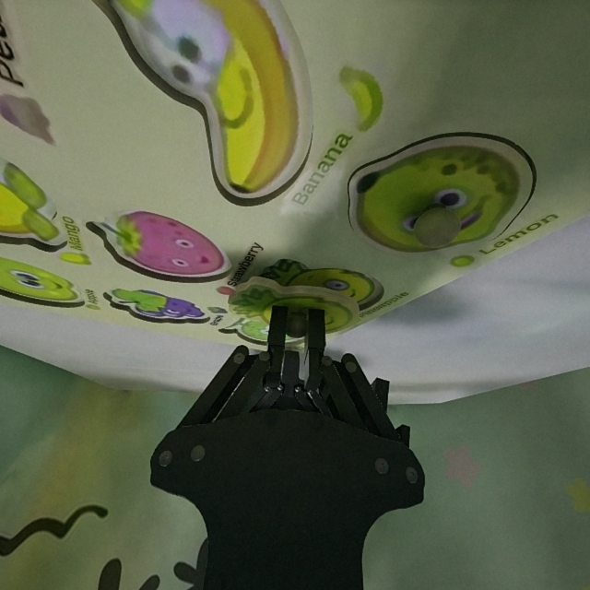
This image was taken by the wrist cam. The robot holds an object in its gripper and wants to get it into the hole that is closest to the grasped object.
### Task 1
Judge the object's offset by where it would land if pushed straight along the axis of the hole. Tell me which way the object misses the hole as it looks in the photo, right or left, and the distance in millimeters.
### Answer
Left, 11 millimeters
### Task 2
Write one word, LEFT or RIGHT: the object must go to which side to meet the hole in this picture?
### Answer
RIGHT
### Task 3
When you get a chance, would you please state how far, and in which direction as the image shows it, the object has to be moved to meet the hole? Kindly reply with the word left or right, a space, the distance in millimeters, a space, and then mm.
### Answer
right 11 mm
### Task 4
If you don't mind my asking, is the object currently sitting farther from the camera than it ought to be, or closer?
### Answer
farther
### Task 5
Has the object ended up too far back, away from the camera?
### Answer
Yes
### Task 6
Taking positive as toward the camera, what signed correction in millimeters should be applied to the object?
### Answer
+2 mm
